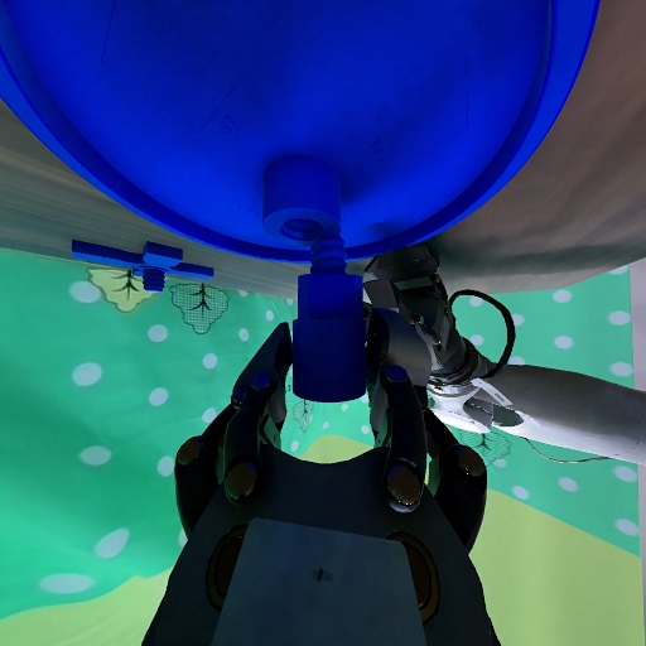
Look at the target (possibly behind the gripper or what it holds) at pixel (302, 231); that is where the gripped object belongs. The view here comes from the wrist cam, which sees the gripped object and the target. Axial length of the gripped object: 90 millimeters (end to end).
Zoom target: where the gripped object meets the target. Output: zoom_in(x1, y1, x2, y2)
zoom_in(220, 190, 450, 420)
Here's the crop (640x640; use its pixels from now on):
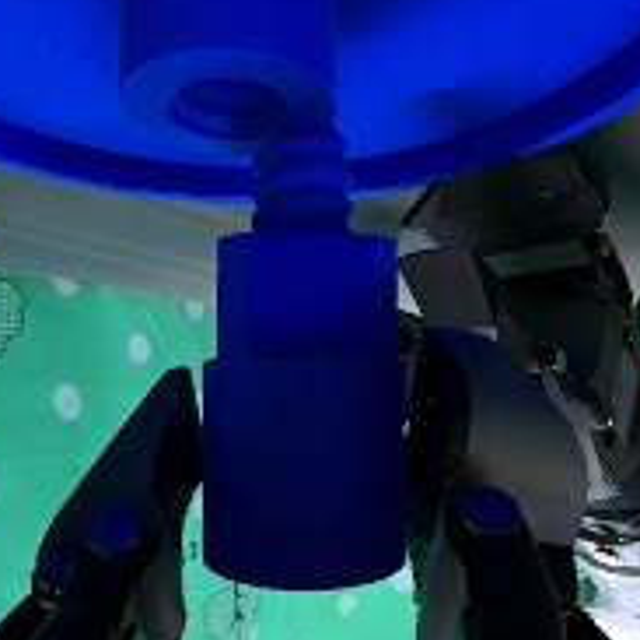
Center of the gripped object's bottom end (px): (301, 133)
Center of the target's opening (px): (230, 113)
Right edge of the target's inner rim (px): (294, 114)
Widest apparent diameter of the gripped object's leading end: 81 px
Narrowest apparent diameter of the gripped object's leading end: 35 px
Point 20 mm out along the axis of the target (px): (230, 211)
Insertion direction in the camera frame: [0.00, -1.00, 0.03]
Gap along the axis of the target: 0.7 mm
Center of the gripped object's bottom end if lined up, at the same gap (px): (230, 117)
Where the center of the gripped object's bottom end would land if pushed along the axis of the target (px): (301, 130)
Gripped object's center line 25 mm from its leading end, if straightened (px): (301, 248)

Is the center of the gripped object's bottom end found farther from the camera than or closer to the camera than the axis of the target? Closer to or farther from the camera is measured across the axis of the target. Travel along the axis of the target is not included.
Farther

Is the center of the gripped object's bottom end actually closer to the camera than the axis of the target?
No

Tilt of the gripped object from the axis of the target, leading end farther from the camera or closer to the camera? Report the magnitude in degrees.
1° closer

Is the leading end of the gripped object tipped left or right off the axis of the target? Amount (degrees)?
0°

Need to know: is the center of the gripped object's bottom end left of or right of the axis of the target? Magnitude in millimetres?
14.8 mm right
